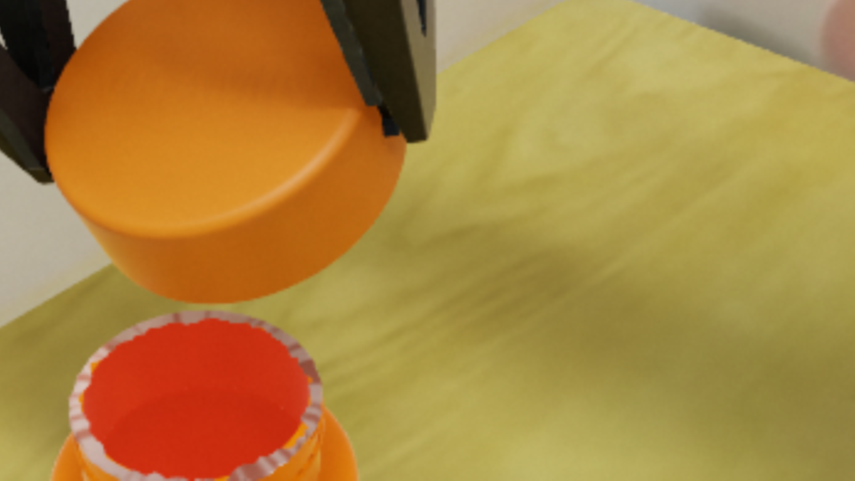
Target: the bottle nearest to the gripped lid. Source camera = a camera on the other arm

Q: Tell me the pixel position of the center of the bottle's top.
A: (197, 392)
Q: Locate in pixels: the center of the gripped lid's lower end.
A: (245, 158)
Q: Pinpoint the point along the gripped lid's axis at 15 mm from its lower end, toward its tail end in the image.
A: (210, 98)
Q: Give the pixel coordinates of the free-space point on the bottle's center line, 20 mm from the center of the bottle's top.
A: (188, 295)
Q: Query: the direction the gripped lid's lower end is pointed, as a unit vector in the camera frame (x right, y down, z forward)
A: [0.32, 0.59, 0.74]
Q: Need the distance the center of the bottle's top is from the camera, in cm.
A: 21.3 cm
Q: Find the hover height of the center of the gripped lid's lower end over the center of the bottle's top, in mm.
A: 36.3 mm
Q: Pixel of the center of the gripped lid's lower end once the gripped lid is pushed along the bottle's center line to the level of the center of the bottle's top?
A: (255, 338)
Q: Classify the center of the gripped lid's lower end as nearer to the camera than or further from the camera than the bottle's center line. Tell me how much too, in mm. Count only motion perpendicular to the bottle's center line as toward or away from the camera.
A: further, 11.3 mm
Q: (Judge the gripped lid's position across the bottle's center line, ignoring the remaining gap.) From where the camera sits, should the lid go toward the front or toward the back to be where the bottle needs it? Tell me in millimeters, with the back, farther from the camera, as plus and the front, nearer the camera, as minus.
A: -11.3 mm
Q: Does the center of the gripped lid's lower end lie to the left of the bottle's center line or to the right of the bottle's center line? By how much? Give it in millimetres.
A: right, 10.1 mm
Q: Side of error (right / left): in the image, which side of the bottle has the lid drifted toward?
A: Right
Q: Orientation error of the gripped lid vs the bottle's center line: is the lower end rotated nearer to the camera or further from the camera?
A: further
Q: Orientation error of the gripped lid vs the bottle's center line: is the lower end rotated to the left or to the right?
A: right
